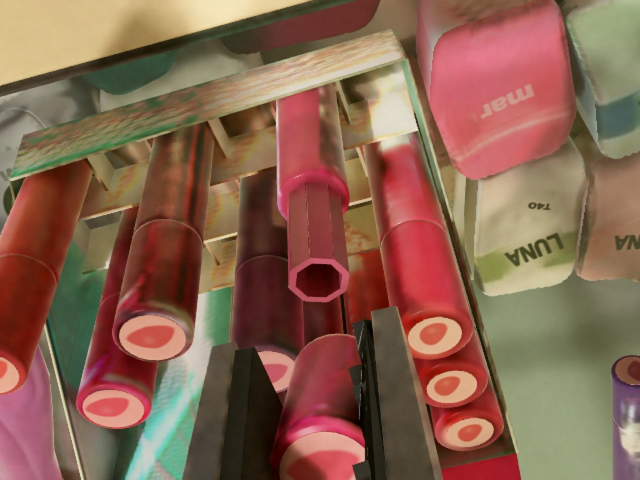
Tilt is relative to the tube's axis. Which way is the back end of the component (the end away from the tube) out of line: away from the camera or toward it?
Toward it
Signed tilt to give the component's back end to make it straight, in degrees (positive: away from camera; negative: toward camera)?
+23°
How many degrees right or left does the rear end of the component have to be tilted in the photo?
6° right.
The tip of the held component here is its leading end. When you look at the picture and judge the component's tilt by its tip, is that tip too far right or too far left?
The tip is too far right.
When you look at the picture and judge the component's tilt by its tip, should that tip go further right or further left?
The tip should go further left.
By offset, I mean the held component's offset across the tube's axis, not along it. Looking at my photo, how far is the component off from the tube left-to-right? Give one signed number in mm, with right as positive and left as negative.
+2.6 mm
